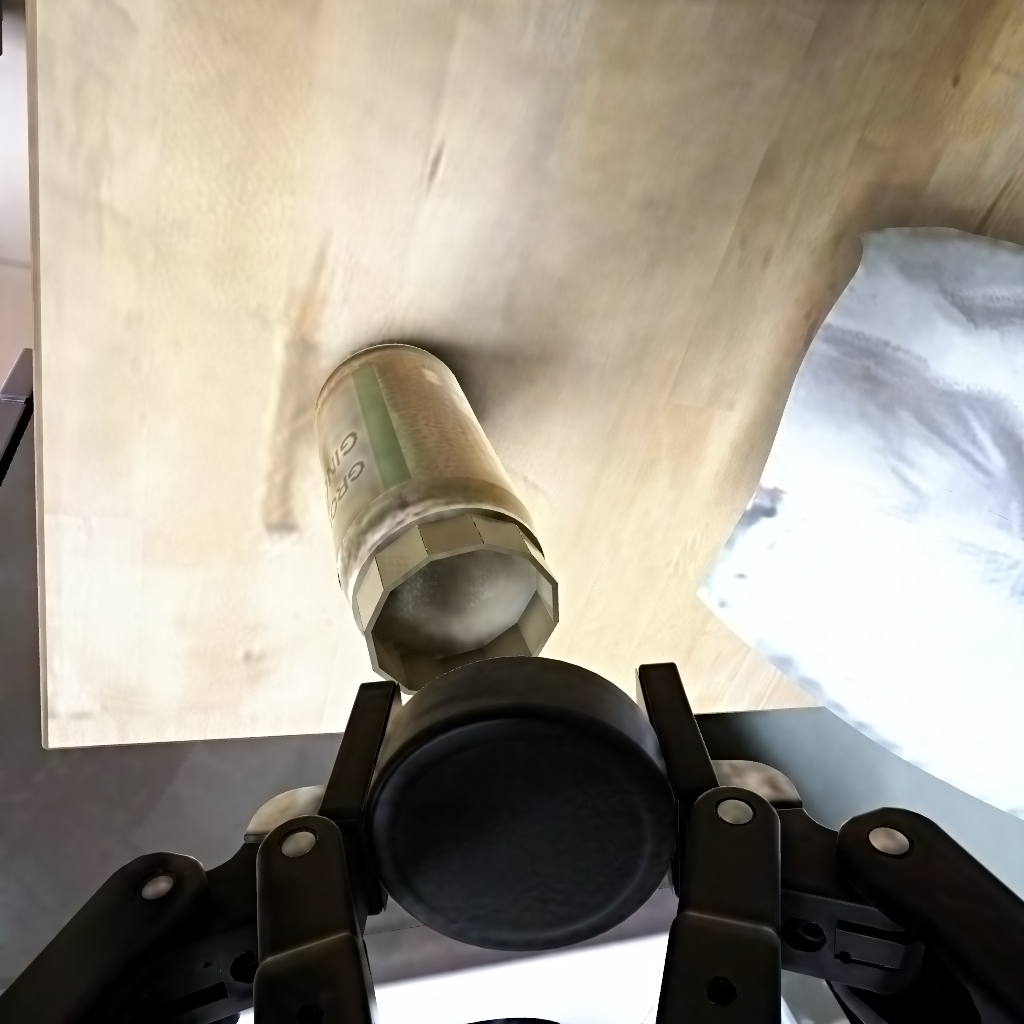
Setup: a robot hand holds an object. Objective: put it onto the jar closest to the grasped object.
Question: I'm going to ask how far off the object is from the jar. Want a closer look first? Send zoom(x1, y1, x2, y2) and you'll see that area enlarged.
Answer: zoom(210, 370, 780, 940)
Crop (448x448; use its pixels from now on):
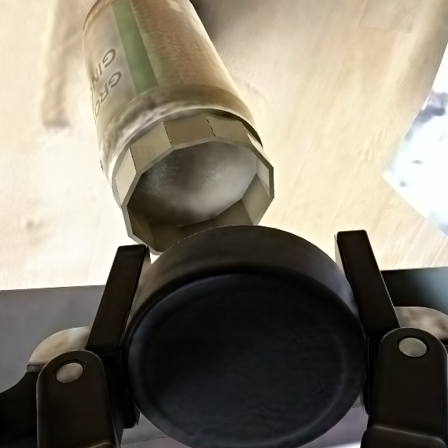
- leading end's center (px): (244, 318)
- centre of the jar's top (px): (200, 201)
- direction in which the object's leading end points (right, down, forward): [0.01, -0.35, 0.94]

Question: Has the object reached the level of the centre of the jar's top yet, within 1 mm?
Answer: no
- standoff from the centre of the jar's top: 39.1 mm
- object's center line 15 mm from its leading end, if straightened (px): (267, 380)

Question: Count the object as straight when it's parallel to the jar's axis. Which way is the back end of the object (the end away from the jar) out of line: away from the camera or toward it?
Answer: Toward it

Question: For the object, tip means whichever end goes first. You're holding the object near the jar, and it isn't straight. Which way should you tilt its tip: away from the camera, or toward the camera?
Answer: toward

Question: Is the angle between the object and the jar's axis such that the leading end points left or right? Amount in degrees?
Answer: right, 13.5 degrees

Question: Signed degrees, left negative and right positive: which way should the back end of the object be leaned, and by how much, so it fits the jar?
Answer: +13.5°
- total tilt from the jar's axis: 22.6 degrees
